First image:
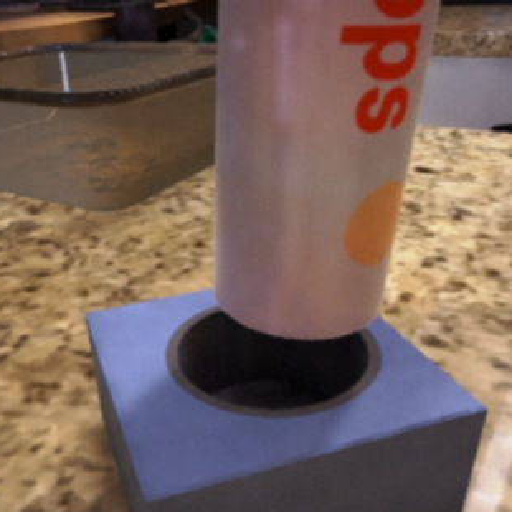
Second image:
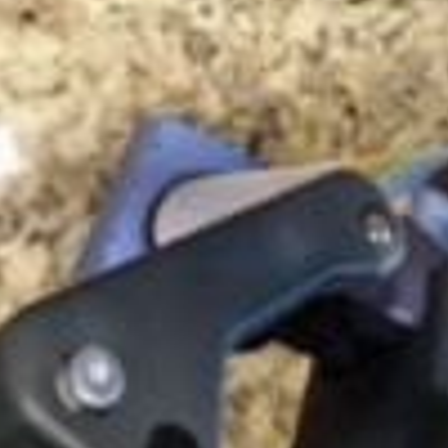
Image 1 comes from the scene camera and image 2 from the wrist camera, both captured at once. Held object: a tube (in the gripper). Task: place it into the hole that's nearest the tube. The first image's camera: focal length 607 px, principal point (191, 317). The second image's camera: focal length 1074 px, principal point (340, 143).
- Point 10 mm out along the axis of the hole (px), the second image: (214, 236)
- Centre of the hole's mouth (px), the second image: (204, 234)
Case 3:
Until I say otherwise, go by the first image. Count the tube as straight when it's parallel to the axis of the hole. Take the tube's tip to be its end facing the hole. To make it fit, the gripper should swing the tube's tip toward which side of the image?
Right
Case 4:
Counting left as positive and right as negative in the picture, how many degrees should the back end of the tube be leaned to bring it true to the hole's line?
4°
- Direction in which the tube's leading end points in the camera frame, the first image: [-0.01, 0.85, 0.53]
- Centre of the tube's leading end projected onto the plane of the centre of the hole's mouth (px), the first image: (293, 344)
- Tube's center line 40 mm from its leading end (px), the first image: (320, 95)
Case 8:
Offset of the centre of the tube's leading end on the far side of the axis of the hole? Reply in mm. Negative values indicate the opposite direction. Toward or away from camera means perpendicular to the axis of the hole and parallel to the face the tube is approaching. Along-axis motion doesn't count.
1.9
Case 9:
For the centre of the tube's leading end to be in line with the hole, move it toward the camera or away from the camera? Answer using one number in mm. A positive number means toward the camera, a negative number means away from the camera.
1.9
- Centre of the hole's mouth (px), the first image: (271, 348)
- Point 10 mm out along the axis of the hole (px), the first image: (272, 308)
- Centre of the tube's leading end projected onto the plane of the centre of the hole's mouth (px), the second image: (191, 227)
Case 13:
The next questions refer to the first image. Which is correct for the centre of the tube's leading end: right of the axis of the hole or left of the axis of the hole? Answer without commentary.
Right
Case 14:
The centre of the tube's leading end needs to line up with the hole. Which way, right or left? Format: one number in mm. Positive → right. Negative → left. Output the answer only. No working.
-4.8
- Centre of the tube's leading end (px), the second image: (203, 229)
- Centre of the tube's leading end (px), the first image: (295, 297)
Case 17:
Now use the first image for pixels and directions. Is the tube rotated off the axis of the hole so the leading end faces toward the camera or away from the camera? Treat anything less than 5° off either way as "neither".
neither
